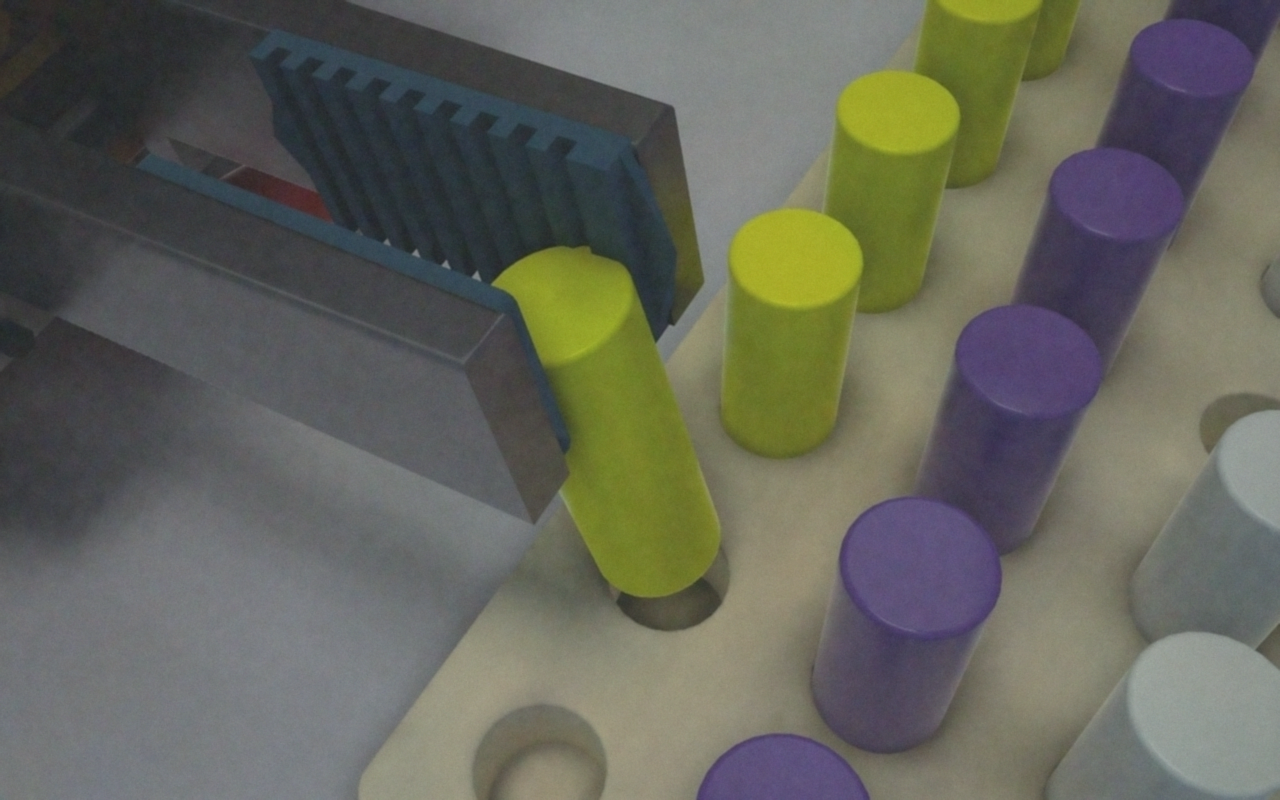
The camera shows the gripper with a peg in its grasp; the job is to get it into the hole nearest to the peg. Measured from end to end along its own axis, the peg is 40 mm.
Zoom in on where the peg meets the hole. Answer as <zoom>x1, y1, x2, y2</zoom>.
<zoom>380, 230, 840, 690</zoom>
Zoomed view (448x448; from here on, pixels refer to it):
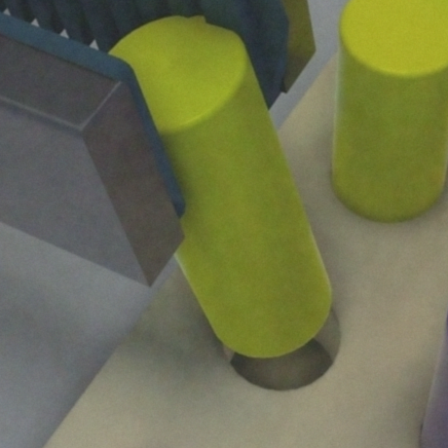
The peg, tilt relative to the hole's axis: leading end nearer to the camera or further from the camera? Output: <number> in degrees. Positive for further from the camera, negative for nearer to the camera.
-3.3
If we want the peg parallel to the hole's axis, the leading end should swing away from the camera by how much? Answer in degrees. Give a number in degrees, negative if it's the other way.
+3.3
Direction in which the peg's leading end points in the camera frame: [0.24, 0.61, 0.76]
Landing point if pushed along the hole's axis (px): x=271, y=326
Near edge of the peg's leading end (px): x=271, y=359
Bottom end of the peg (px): x=271, y=304
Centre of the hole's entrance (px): x=281, y=334
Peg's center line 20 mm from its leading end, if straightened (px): x=268, y=207
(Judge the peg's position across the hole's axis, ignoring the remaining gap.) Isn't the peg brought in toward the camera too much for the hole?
No
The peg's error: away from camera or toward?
Away from the camera.
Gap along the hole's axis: 5 mm
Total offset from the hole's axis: 2 mm
